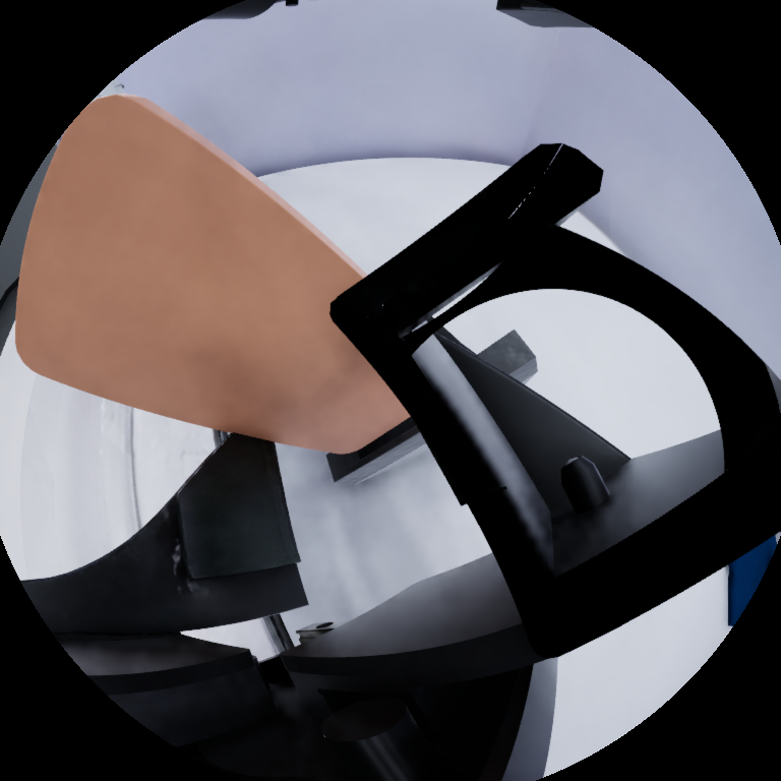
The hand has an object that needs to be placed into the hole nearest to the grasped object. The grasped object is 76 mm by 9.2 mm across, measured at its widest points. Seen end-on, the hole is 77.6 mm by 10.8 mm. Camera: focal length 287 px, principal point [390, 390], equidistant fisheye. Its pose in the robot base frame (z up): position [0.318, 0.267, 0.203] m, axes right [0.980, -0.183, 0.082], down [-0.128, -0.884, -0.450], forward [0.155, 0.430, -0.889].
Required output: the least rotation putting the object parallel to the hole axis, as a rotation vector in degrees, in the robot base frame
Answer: [-1, 1, 0]
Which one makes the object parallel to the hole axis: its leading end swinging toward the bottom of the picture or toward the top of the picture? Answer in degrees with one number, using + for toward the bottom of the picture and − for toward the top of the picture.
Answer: 1
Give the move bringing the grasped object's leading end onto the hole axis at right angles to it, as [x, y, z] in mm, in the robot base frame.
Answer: [1.6, -0.9, 1.1]
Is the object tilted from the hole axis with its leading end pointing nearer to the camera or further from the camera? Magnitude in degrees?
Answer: 0°
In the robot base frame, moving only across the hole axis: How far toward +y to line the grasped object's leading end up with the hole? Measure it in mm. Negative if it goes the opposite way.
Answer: -0.9
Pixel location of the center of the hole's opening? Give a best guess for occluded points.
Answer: [410, 417]
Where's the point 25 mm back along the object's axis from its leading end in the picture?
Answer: [372, 402]
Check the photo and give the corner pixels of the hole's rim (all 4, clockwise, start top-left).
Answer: [354, 443], [466, 370], [476, 386], [360, 459]
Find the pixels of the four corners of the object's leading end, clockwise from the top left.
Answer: [351, 438], [448, 371], [456, 385], [356, 451]
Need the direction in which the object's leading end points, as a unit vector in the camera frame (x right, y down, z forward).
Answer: [0.51, 0.27, 0.81]
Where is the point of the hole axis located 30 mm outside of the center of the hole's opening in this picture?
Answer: [381, 403]
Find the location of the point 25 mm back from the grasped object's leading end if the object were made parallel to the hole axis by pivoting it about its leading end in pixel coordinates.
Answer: [373, 401]
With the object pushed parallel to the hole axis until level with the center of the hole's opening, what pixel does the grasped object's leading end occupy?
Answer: [407, 417]
